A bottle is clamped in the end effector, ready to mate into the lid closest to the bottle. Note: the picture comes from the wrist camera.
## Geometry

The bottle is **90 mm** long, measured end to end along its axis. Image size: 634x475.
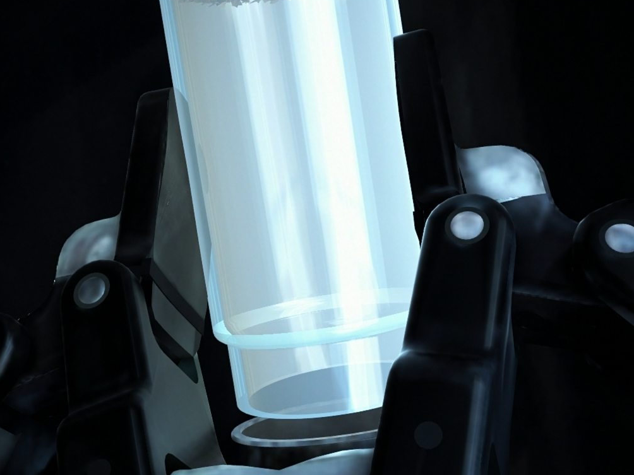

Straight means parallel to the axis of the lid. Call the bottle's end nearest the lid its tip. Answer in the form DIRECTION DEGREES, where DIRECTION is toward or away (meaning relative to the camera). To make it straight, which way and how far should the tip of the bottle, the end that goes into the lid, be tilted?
toward 6.4
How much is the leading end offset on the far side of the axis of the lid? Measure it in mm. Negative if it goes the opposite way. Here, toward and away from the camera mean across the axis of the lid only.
-7.2
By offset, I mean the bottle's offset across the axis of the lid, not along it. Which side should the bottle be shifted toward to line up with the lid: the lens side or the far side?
the far side
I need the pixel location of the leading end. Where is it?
[338, 386]
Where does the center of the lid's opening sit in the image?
[342, 415]
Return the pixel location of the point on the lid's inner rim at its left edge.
[240, 430]
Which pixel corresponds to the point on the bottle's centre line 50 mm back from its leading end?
[296, 122]
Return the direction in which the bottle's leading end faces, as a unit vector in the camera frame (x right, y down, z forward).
[0.16, 0.99, 0.04]
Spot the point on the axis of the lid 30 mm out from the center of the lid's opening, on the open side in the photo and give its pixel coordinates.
[320, 264]
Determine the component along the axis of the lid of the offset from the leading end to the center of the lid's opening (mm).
6.6 mm
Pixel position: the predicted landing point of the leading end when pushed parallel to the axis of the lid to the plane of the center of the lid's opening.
[344, 422]
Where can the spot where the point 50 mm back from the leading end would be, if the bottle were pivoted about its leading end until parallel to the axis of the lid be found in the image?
[300, 126]
